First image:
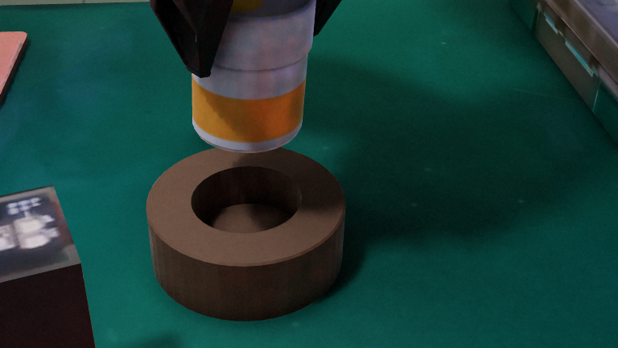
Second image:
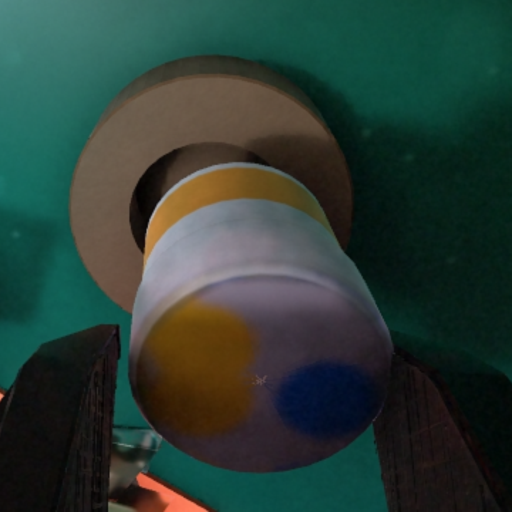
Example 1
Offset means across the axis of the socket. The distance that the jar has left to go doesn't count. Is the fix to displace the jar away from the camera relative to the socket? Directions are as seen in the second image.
Yes

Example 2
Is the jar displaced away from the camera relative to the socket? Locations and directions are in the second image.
No

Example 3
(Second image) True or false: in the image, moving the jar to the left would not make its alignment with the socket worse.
True

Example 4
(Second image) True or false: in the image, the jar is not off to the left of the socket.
True

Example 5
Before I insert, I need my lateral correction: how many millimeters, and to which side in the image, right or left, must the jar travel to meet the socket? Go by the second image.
4.8 mm, left

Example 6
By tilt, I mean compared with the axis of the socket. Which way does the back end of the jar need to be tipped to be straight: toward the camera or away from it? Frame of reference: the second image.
The back end needs to be tipped toward the camera.

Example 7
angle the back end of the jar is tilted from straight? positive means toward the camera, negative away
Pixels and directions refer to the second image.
-2°

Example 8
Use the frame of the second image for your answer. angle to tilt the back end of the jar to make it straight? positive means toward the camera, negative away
+2°
